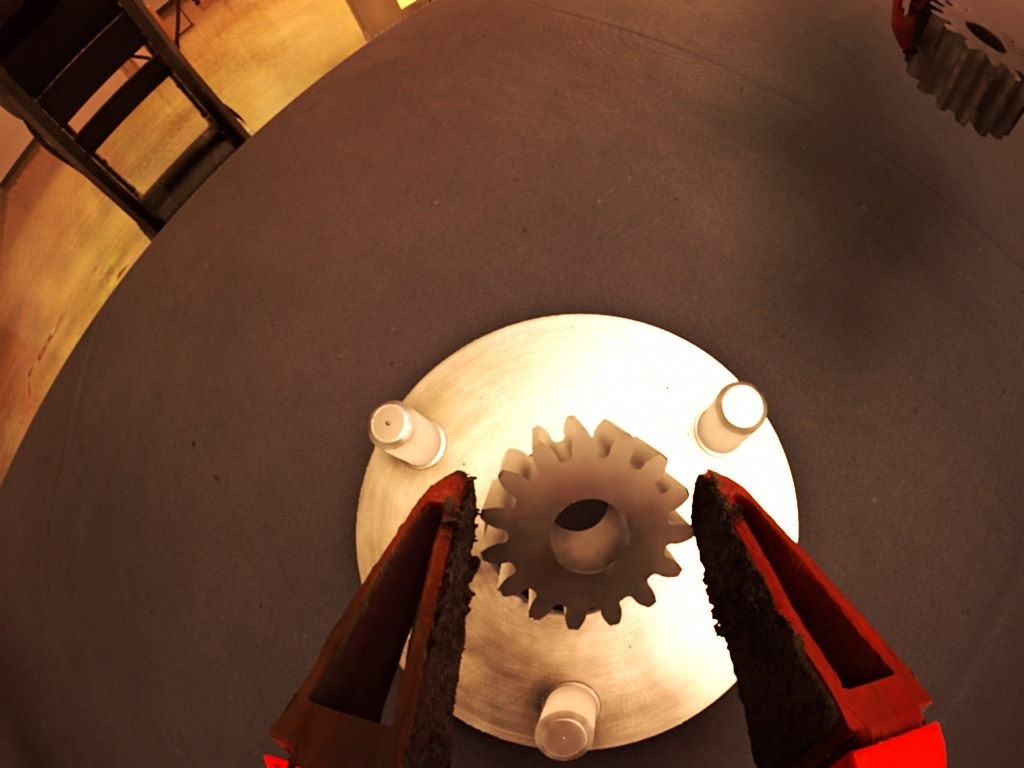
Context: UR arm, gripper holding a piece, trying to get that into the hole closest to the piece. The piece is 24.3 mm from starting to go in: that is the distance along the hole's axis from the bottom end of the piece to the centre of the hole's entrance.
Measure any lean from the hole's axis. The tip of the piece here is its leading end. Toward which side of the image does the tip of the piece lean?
Left
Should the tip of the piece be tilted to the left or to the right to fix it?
The tip should be tilted to the right.
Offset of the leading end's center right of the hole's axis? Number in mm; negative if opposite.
3
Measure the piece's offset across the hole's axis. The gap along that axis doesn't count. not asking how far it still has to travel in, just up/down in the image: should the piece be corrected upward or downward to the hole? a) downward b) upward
a
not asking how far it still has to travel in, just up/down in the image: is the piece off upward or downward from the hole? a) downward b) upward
b
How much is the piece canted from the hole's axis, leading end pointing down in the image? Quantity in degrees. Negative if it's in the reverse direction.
-21
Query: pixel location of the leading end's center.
(577, 501)
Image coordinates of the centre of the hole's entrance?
(570, 529)
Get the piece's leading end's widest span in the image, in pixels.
173 px
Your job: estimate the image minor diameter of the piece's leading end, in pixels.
164 px
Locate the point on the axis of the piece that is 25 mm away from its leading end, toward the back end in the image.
(589, 536)
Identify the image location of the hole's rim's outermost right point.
(658, 525)
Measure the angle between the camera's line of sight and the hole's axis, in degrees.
4°
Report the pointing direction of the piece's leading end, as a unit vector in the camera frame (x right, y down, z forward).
[0.04, -0.03, 1.00]
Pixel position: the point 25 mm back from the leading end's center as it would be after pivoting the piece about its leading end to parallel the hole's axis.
(570, 489)
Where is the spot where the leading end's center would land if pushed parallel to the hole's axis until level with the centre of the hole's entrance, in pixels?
(582, 509)
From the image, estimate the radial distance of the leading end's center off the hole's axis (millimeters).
7 mm
